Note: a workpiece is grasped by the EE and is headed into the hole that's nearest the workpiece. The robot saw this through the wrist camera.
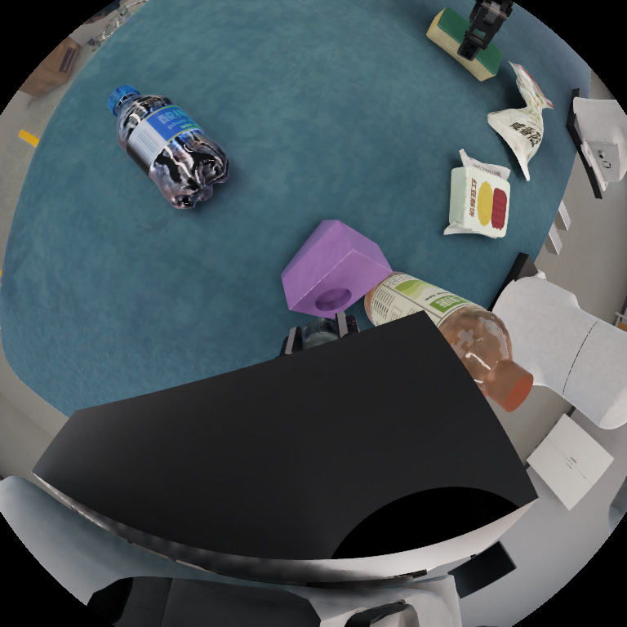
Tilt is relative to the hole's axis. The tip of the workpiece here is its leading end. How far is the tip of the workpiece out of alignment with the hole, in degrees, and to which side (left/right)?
7 degrees, right
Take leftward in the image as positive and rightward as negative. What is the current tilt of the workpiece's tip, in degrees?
-7°
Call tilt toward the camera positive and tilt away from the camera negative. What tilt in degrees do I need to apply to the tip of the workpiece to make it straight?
+21°
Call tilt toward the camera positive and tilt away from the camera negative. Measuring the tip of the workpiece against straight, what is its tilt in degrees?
-21°
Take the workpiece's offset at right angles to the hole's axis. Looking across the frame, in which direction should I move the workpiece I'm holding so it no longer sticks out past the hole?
To the right.
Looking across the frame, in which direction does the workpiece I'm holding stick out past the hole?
To the left.
